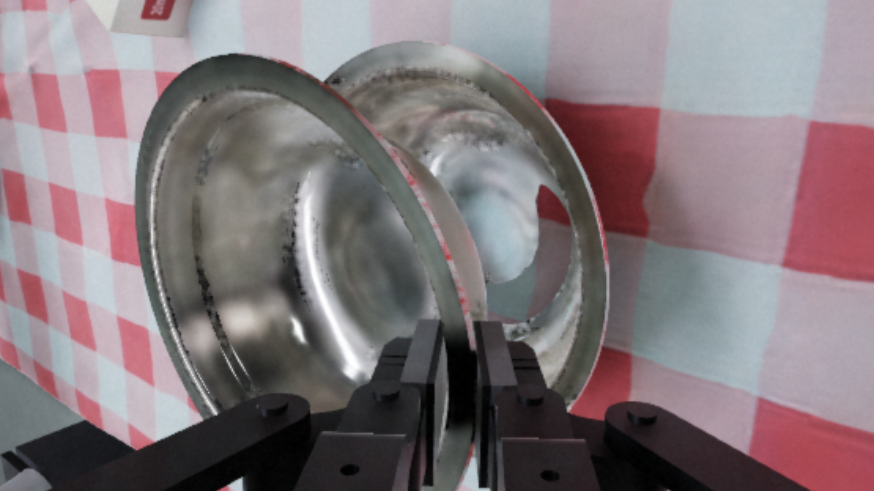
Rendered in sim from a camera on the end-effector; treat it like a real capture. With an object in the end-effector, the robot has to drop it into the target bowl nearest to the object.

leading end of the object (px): (387, 269)
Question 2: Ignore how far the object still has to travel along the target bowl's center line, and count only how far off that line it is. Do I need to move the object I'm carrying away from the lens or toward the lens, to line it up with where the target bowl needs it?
I need to move it toward the lens.
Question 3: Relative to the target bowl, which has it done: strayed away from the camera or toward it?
away
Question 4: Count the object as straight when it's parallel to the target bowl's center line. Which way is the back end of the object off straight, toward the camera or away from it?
Away from the camera, by 2°.
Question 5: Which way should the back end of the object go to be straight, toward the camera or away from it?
Toward the camera, by 2°.
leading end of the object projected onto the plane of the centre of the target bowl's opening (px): (403, 264)
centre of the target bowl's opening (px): (415, 259)
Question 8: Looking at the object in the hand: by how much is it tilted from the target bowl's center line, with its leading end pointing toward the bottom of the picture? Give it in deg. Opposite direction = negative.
-3
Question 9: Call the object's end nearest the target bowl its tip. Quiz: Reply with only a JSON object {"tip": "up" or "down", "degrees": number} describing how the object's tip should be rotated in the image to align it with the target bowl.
{"tip": "down", "degrees": 3}
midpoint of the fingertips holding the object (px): (459, 369)
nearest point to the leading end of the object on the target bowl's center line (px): (399, 264)
